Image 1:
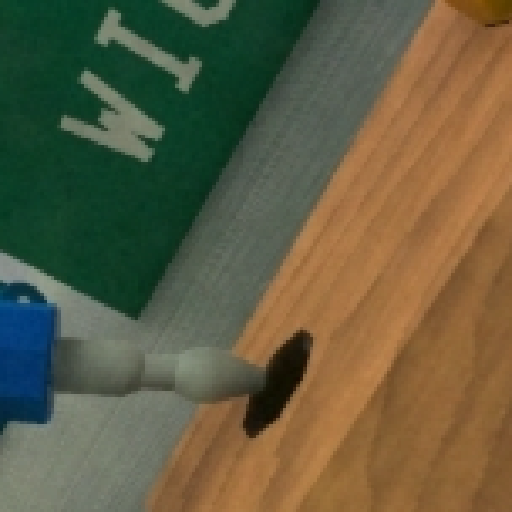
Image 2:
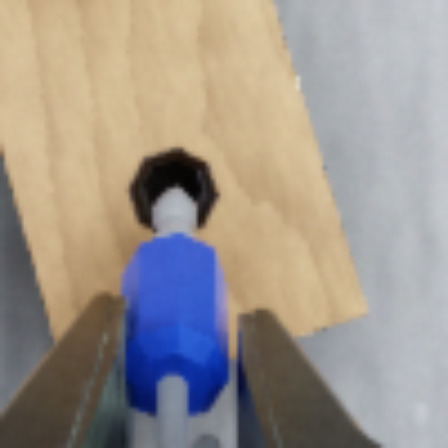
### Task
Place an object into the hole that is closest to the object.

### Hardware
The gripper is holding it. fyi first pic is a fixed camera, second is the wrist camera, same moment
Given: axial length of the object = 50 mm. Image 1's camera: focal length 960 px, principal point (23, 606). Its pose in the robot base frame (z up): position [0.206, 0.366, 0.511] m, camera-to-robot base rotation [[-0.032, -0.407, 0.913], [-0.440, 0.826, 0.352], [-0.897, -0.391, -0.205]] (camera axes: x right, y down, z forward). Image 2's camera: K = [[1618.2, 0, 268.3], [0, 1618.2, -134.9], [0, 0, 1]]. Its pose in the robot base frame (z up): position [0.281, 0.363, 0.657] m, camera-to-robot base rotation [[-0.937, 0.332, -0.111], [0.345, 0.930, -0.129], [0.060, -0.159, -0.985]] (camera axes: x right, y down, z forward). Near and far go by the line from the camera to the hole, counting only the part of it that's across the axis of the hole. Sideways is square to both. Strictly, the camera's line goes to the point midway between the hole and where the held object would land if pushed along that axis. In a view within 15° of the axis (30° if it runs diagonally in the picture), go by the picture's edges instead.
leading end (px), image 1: (266, 380)
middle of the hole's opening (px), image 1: (276, 384)
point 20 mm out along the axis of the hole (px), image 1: (54, 269)
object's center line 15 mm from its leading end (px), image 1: (78, 366)
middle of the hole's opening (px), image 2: (173, 193)
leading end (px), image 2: (175, 193)
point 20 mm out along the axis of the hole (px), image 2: (173, 202)
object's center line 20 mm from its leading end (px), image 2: (174, 293)
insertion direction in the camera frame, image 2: [-0.06, 0.16, 0.99]
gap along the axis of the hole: 0.0010 m
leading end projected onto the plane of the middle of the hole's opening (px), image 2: (175, 193)
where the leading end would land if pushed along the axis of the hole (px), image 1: (276, 385)
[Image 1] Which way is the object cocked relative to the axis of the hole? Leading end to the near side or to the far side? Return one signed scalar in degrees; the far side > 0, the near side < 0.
-10.5
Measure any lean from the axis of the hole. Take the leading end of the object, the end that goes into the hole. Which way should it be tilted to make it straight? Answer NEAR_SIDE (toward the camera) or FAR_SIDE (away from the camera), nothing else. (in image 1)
FAR_SIDE
